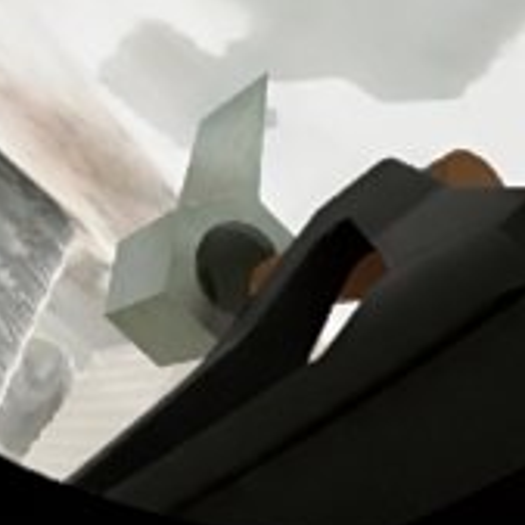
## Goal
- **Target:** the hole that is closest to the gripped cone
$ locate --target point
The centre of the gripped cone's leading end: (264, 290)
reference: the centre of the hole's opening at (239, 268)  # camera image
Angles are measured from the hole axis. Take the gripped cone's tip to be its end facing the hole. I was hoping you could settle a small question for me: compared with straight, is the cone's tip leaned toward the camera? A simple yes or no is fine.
Yes
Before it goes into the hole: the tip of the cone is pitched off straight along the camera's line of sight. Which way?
Toward the lens
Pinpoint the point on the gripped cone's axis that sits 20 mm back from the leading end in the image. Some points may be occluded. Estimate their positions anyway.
(364, 255)
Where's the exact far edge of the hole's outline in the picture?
(278, 254)
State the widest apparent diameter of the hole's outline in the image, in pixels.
99 px
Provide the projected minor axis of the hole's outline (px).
84 px
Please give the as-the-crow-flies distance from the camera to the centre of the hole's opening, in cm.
14.1 cm
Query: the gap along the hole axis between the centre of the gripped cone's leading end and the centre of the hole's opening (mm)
5 mm
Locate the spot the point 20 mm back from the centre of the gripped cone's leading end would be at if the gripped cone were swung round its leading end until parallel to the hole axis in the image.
(337, 265)
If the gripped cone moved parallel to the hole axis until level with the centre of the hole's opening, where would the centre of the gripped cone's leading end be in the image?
(248, 295)
